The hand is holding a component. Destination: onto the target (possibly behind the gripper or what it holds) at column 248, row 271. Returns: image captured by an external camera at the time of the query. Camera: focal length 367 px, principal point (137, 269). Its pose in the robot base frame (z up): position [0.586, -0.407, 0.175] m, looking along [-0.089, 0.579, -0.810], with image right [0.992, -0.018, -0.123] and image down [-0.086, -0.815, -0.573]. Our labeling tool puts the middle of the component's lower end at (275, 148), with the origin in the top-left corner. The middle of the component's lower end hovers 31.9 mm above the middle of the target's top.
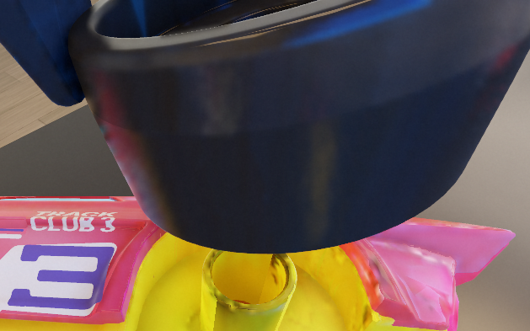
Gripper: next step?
Swing the component's upper end 12.1° right and 4.6° towards the camera, pivoting on its leading end. Then guide it straight on.

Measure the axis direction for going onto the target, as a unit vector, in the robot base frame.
[0.00, 0.00, -1.00]

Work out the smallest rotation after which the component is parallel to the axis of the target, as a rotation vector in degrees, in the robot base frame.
[9, 10, 0]

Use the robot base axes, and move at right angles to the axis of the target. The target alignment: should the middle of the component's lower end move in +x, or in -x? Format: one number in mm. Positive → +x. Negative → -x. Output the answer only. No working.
-0.1
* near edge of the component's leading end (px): (248, 256)
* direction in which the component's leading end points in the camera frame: [0.29, 0.66, 0.69]
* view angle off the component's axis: 58.8°
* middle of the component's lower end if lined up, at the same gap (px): (275, 148)
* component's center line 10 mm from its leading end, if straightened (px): (290, 82)
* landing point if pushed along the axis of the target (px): (249, 270)
